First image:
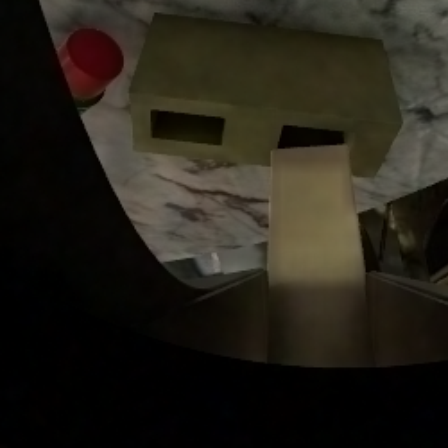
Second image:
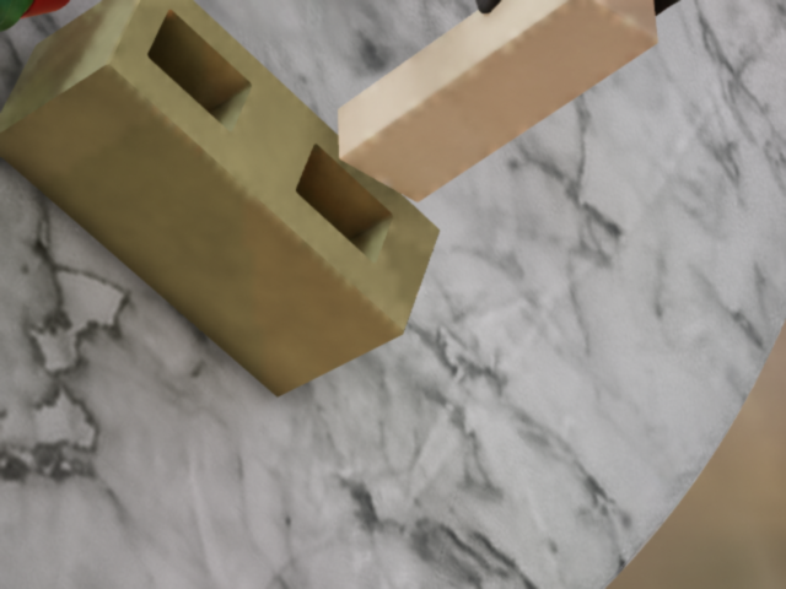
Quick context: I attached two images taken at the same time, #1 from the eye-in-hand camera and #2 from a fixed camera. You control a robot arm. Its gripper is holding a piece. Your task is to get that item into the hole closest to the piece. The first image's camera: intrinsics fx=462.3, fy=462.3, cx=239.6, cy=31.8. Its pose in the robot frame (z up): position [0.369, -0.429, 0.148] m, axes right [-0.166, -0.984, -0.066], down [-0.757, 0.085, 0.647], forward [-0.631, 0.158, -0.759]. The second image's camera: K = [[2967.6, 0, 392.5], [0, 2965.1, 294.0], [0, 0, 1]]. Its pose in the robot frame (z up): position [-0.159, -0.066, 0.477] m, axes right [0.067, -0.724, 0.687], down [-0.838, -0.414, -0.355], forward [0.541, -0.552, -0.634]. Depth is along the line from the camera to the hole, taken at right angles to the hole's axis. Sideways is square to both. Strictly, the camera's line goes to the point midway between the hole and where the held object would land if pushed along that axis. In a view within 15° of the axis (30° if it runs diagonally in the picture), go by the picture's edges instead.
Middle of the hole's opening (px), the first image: (315,143)
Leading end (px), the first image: (311,160)
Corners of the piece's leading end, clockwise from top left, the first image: (270,148), (347,142), (350,173), (277,177)
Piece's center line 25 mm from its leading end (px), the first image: (314,228)
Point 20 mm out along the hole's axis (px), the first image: (319,192)
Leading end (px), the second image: (377,156)
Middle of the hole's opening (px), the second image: (345,203)
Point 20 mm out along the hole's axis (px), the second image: (405,170)
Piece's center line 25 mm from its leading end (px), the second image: (453,104)
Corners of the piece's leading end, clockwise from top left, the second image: (336,108), (415,153), (417,204), (337,159)
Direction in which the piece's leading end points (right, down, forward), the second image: [-0.69, 0.44, 0.57]
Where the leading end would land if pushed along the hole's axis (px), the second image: (341,176)
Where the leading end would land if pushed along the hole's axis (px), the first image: (309,132)

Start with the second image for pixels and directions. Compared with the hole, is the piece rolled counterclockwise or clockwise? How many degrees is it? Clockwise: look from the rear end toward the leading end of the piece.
17 degrees counterclockwise

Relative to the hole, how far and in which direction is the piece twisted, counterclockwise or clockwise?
It's twisted 17° counterclockwise.

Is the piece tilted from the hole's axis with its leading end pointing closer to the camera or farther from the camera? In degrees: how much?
5 degrees closer

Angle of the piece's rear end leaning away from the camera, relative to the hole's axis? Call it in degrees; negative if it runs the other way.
5

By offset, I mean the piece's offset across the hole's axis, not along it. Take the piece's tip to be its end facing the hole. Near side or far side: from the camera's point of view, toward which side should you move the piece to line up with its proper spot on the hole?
Near side

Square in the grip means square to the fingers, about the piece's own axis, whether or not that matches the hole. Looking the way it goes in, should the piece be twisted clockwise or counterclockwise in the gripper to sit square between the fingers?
It should be twisted clockwise in the gripper.
